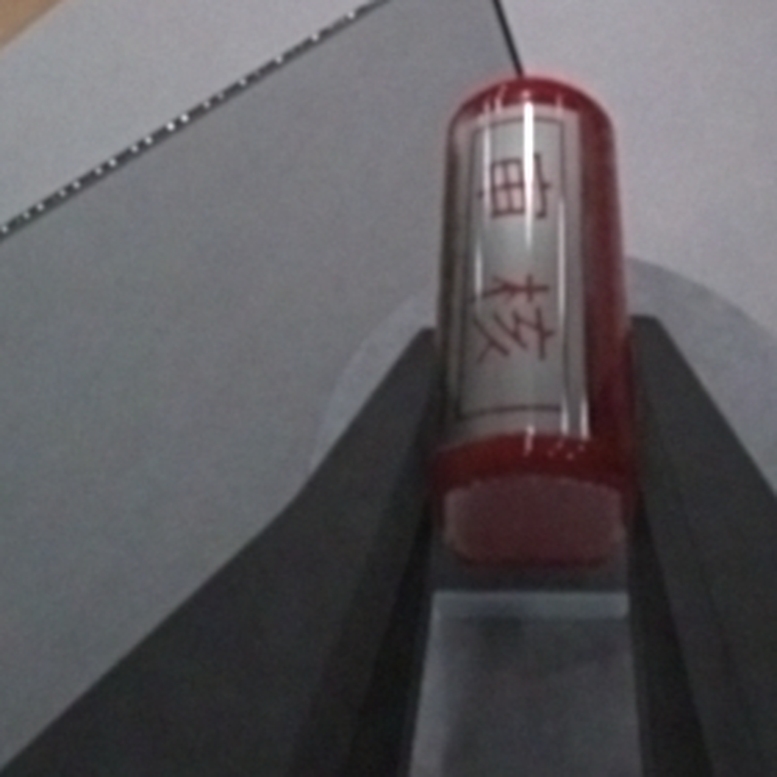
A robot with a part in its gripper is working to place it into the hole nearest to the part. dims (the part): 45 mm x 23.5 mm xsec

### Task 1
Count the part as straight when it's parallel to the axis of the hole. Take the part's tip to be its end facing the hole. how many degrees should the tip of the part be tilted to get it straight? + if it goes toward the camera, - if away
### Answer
+17°
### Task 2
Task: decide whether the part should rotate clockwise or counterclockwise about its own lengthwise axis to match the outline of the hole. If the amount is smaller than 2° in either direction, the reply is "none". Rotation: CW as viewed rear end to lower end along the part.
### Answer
counterclockwise
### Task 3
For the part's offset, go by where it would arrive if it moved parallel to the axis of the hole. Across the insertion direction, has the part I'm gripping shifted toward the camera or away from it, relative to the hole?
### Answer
It has shifted toward the camera.
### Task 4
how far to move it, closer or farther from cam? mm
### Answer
farther, 1.9 mm
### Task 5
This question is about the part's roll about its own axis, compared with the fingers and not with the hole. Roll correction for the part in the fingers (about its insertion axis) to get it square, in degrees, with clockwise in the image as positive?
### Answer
3°
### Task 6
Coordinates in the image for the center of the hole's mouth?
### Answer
(580, 471)
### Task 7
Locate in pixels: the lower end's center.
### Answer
(529, 412)
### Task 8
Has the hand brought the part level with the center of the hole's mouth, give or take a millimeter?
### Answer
no
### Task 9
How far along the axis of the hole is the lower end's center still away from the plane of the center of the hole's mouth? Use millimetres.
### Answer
15.9 mm
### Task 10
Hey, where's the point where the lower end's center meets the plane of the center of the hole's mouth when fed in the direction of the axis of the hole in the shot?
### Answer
(527, 479)
